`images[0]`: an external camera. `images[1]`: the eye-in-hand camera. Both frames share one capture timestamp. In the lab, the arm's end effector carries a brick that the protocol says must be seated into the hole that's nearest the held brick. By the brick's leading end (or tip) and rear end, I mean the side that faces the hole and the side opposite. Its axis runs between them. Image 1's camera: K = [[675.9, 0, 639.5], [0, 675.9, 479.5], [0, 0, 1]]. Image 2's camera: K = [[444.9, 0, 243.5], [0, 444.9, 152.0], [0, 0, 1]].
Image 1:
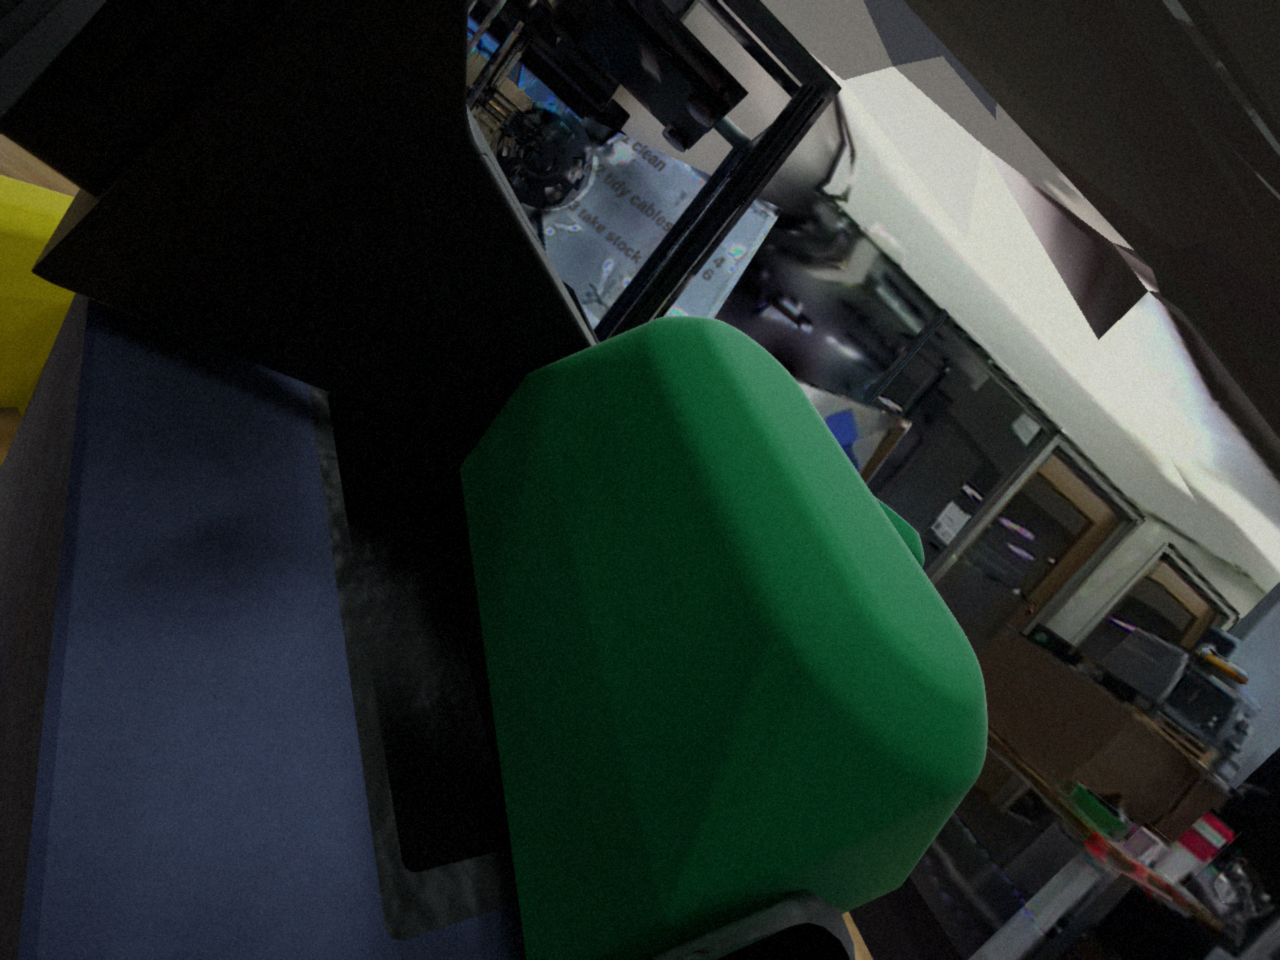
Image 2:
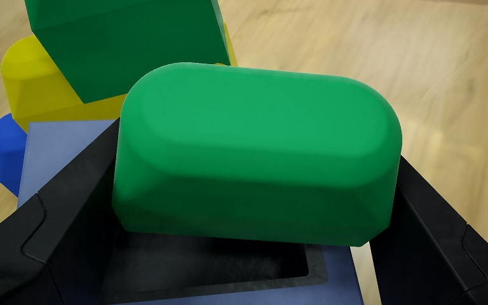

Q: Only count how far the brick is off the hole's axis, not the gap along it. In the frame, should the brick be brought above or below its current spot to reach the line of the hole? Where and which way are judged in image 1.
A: Above
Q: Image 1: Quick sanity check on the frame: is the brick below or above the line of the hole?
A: Below
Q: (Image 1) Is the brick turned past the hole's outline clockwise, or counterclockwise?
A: clockwise
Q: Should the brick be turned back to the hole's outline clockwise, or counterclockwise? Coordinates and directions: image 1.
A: counterclockwise
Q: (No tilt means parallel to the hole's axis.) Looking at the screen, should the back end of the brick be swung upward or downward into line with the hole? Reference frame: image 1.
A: downward
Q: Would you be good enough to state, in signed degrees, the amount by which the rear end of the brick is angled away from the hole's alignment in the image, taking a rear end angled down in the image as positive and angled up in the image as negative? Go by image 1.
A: -5°
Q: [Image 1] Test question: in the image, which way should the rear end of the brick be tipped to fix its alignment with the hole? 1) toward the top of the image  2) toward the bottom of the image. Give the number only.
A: 2
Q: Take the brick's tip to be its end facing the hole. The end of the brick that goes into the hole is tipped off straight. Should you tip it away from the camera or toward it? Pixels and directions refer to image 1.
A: toward
